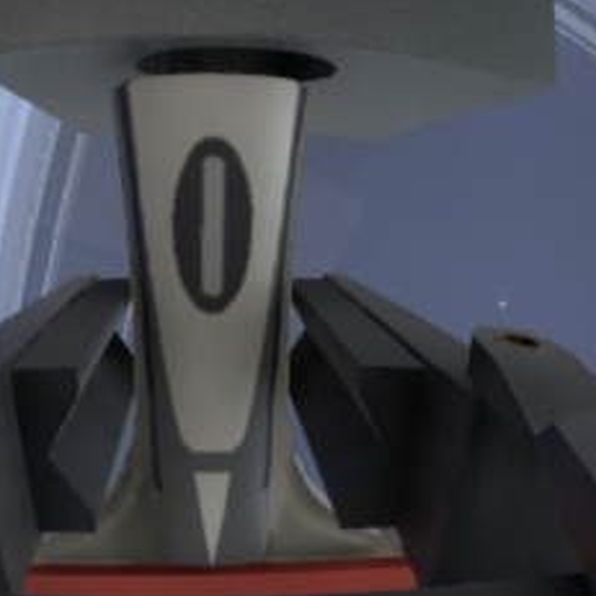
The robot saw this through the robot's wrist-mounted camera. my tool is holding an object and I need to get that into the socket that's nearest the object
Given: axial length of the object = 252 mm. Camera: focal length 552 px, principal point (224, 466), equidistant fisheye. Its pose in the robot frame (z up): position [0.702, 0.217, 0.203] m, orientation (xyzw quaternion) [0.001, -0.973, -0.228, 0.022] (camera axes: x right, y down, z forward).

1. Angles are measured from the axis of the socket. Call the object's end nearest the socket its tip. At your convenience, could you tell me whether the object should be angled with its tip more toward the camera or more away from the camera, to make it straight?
Away
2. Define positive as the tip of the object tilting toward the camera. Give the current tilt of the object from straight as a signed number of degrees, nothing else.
3
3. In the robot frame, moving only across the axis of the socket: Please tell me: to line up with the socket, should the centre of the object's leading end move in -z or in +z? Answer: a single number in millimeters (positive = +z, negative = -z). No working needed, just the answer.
-2.4
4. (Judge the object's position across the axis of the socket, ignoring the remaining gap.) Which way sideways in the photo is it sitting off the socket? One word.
left
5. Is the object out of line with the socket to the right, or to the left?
left
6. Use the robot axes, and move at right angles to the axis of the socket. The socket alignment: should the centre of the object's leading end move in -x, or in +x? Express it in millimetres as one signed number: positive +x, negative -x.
-4.3
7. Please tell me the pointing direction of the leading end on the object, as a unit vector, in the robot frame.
[0.01, -1.00, 0.06]
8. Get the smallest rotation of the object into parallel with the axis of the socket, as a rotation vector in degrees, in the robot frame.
[3, 0, 0]
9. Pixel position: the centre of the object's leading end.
(212, 84)
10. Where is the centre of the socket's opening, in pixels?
(236, 66)
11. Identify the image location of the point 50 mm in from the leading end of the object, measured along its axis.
(211, 348)
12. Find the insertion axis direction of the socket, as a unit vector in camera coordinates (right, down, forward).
[0.01, -0.90, -0.44]
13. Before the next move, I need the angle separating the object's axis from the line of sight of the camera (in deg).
80°
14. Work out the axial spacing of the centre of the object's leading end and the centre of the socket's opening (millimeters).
4.4 mm
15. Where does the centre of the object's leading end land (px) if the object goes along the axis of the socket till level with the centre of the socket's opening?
(212, 62)
